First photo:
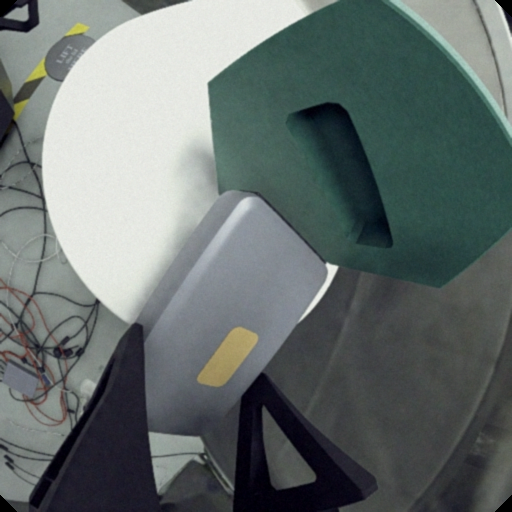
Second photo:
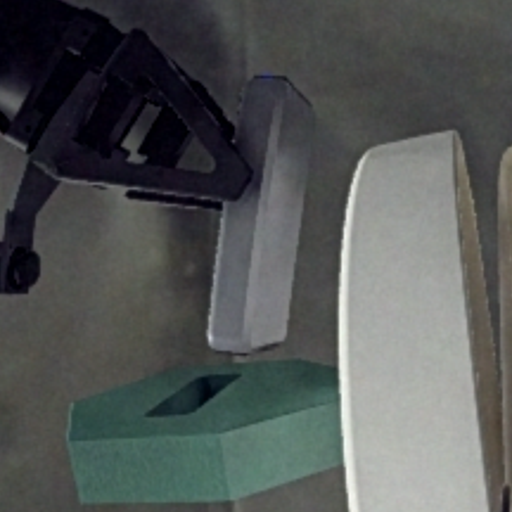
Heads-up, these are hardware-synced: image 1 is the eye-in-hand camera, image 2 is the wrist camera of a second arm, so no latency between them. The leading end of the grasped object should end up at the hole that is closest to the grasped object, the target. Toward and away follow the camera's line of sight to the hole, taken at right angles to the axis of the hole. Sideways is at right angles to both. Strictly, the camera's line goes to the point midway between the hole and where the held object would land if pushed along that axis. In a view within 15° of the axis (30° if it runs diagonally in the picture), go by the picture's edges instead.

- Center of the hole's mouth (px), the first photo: (348, 188)
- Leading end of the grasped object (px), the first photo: (288, 229)
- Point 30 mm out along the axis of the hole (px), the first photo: (313, 249)
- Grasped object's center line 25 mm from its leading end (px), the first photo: (255, 277)
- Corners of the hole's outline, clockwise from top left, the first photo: (280, 116), (341, 98), (395, 249), (348, 242)
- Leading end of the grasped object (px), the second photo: (248, 350)
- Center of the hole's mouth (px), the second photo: (195, 393)
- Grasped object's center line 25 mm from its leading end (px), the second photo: (254, 294)
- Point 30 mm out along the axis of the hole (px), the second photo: (186, 328)
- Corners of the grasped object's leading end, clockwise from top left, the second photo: (212, 352), (250, 344), (279, 347), (245, 356)
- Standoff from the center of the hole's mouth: 16.4 mm
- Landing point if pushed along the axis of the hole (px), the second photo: (252, 385)
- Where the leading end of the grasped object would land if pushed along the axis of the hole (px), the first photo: (306, 203)
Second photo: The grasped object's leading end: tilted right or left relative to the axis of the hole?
Left
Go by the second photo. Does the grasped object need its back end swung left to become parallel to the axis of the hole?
Yes
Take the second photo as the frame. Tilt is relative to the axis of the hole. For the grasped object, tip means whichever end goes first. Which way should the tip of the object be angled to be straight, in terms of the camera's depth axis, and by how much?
Away from the camera, 4.0°
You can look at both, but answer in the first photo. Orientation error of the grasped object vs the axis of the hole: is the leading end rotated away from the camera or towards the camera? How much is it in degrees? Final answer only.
13.7° towards
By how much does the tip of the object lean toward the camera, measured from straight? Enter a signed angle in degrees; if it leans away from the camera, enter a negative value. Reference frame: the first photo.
13.7°
